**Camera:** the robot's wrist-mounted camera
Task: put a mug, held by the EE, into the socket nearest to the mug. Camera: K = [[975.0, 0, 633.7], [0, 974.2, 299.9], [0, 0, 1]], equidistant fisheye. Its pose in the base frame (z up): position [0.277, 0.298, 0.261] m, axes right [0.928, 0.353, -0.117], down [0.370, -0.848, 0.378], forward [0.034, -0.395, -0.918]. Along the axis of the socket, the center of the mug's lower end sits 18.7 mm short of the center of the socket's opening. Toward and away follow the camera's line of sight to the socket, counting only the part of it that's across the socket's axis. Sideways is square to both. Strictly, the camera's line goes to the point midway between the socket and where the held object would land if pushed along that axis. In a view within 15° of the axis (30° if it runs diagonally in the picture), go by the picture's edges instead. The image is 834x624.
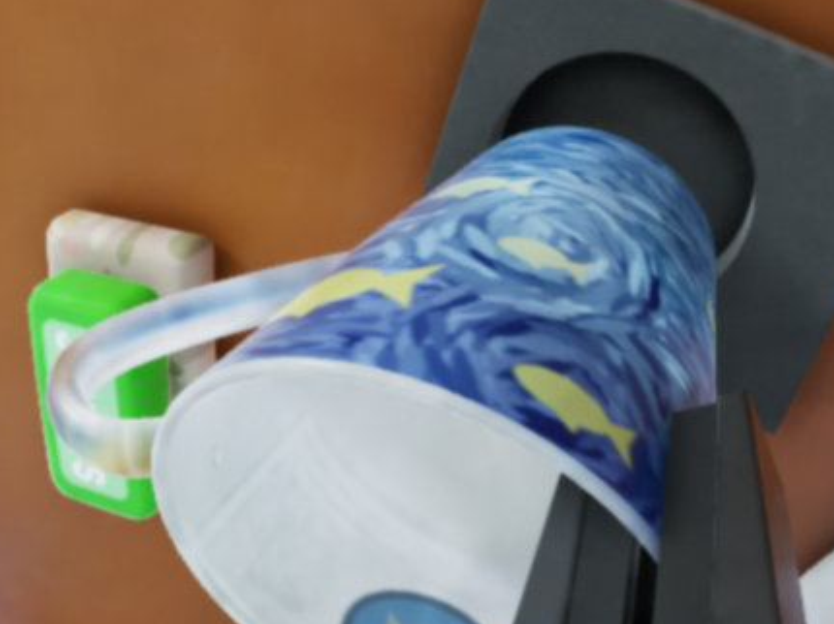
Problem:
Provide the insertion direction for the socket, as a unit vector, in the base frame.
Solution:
[0.00, 0.00, -1.00]
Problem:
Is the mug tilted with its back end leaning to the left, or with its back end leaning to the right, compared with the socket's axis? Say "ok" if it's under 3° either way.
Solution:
ok
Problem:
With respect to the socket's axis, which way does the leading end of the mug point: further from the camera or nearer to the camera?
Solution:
Nearer
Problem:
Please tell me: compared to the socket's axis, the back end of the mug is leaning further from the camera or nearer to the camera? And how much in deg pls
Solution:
Further, 14°
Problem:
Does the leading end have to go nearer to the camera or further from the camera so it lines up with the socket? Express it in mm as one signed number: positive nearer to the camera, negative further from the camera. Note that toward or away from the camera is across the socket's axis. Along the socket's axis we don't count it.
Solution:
+10.3
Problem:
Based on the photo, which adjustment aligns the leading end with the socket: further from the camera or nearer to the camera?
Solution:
Nearer
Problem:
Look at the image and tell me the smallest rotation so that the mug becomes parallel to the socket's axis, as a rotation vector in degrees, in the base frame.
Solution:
[-14, 1, 0]
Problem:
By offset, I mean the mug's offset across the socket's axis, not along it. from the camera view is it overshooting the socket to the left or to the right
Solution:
to the left
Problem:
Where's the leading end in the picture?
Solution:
(583, 243)
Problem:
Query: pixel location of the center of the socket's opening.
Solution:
(616, 188)
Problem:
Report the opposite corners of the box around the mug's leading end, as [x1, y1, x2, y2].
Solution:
[461, 124, 714, 348]
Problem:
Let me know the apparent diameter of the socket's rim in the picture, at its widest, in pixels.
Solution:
274 px
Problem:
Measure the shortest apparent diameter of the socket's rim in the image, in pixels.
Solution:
260 px
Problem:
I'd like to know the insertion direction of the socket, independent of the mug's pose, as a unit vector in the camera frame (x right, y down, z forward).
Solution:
[0.12, -0.38, 0.92]
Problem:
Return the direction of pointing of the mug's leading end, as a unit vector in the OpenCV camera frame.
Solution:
[0.23, -0.57, 0.79]
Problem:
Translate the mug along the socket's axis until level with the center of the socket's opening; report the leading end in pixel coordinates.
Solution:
(595, 220)
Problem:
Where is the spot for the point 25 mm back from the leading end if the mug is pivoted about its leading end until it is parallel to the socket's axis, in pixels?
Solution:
(564, 281)
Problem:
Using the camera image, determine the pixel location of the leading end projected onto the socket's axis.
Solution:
(605, 210)
